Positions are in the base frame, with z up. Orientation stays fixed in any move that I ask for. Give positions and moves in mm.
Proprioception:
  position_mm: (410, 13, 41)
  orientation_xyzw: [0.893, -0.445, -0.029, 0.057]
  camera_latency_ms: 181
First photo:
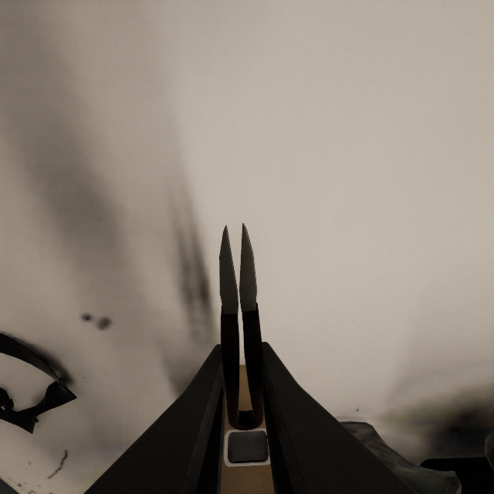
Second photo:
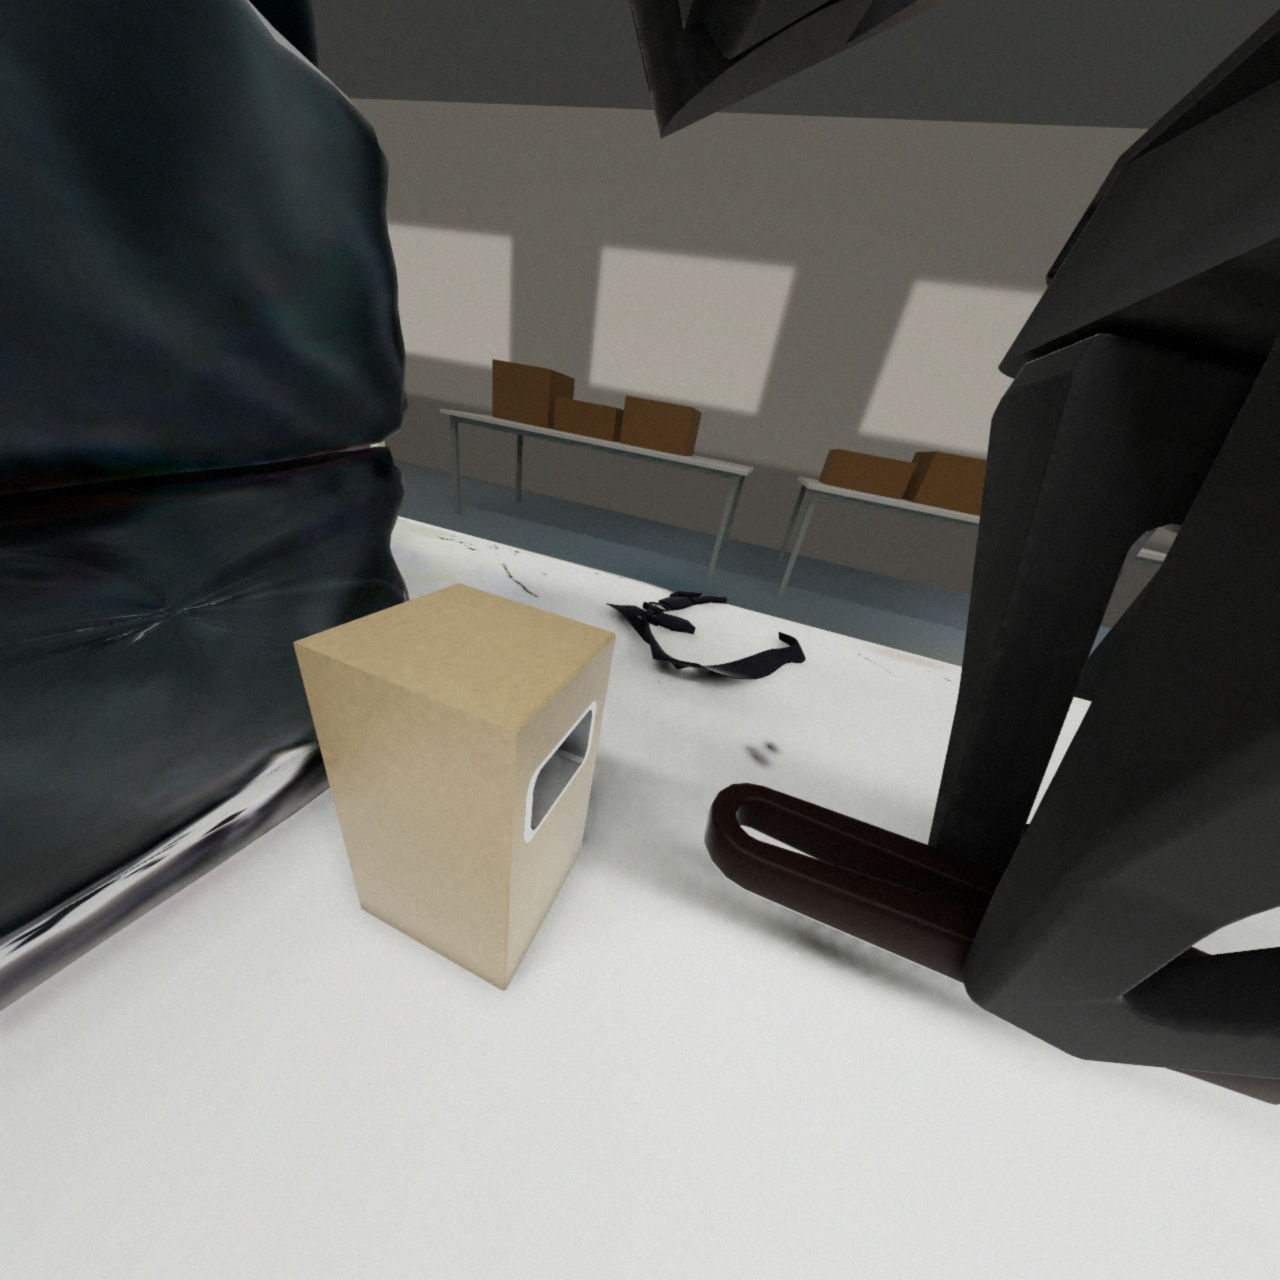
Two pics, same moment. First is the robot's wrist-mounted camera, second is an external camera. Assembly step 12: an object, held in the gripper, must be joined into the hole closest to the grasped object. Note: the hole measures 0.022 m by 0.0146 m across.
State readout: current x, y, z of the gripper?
(410, 13, 41)
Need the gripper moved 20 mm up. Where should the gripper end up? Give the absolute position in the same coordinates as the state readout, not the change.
(410, 13, 61)
